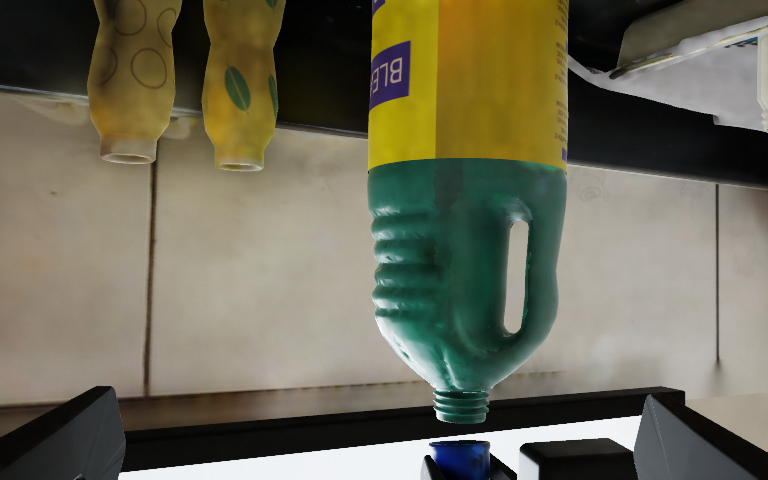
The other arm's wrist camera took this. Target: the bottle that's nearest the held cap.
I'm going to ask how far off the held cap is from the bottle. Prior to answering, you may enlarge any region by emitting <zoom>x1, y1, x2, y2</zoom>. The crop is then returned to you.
<zoom>400, 360, 520, 480</zoom>
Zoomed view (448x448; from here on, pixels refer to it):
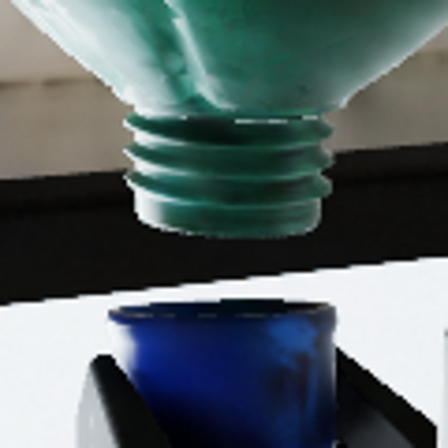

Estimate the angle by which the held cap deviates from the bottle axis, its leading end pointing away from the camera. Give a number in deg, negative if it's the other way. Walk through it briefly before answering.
Leading end at [220, 307]
10 mm back along its center line: [224, 377]
If it were straight, that would be at [219, 375]
The difference has a component of 2.9 px toward the camera
At about 1.81 px/mm, that's 2.9 / 1.81 = 1.6 mm
Its back end leans asin(1.6 / 10) = 9° that way, so its leading end points away from the camera
=> 9

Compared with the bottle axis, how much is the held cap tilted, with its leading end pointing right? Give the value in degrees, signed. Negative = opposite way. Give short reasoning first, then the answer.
Leading end at [220, 307]
10 mm back along its center line: [224, 377]
If it were straight, that would be at [219, 375]
The difference has a component of 5.0 px right
At about 6.72 px/mm, that's 5.0 / 6.72 = 0.7 mm
Its back end leans asin(0.7 / 10) = 4° that way, so its leading end points left
=> -4
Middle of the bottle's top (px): [227, 218]
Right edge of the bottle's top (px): [320, 222]
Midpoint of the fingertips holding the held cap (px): [203, 375]
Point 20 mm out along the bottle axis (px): [225, 353]
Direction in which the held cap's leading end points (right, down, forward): [-0.03, -0.98, 0.22]
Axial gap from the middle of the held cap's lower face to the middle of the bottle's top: 13.8 mm
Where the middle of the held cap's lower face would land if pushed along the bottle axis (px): [222, 214]
